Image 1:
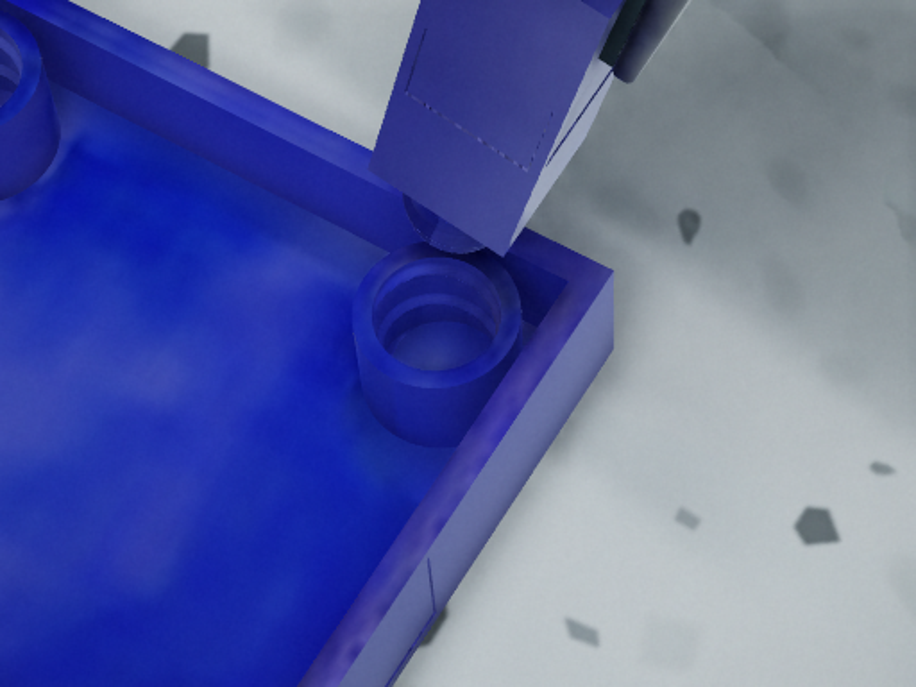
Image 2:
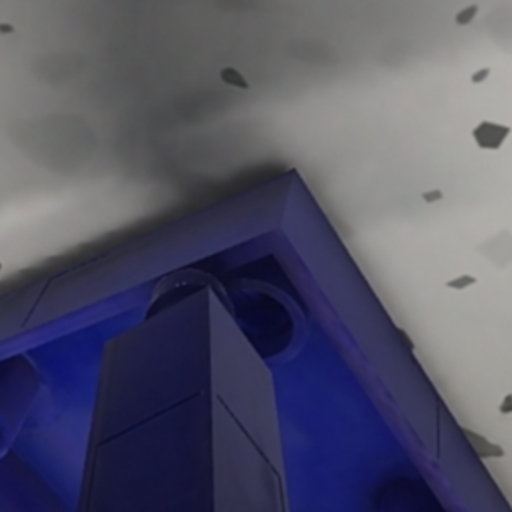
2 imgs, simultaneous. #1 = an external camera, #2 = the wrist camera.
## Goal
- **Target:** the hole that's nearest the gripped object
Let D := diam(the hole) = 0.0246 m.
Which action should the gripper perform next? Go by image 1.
Swing the gripped object's rear end 10 degrees left and 10 degrees away from the camera, pivoting on its leading end. Shift the gripped object 5.8 mm left and 19.1 mm toward the camera. Then guide it straight in.
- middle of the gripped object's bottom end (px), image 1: (456, 205)
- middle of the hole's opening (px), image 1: (436, 313)
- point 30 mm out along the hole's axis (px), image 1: (428, 233)
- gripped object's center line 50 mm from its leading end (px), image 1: (498, 97)
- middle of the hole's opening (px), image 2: (249, 324)
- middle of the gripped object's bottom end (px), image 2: (189, 300)
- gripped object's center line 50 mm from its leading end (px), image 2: (187, 425)
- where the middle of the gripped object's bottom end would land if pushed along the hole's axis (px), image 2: (195, 282)
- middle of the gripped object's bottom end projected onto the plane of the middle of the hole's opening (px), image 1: (458, 225)
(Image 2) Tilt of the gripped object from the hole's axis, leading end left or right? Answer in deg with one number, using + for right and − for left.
-11
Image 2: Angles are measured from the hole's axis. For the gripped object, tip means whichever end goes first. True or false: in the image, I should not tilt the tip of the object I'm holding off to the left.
True
